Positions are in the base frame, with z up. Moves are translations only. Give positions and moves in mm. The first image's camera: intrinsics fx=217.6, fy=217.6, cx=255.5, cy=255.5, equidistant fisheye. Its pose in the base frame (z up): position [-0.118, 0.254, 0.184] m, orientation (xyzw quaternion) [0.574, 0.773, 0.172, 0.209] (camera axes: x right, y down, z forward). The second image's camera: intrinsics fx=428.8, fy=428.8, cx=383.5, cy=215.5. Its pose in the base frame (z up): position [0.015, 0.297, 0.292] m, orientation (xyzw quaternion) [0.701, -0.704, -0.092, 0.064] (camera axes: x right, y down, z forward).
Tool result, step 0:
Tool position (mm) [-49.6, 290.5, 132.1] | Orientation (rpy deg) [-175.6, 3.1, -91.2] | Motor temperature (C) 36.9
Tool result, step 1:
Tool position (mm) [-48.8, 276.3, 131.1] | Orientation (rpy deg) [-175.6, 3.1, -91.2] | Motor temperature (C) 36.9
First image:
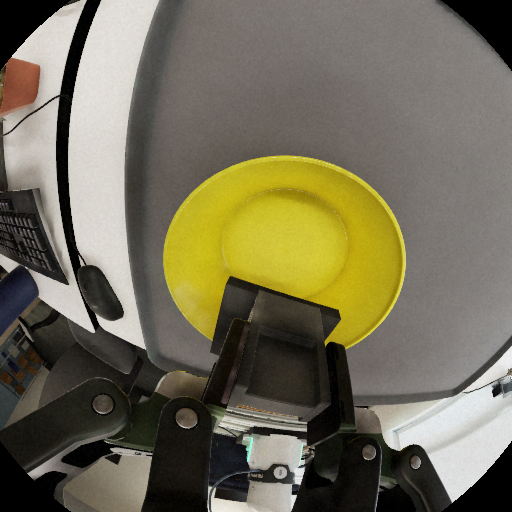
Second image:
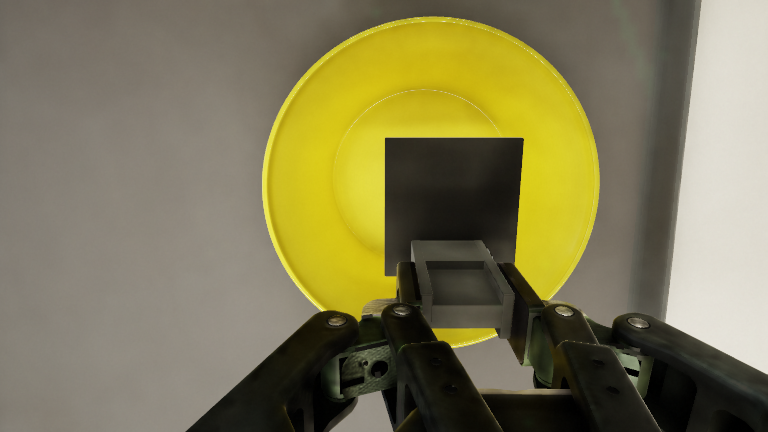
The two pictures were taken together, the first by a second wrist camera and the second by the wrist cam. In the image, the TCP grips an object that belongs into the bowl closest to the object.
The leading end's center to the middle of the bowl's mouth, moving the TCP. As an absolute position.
[-51.7, 283.8, 94.5]

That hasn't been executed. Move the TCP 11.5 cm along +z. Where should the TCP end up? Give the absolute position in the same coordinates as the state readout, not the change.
[-48.8, 276.3, 246.1]

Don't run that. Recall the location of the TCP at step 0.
[-49.6, 290.5, 132.1]

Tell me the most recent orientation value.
[-175.6, 3.1, -91.2]

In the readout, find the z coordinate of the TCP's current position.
131.1
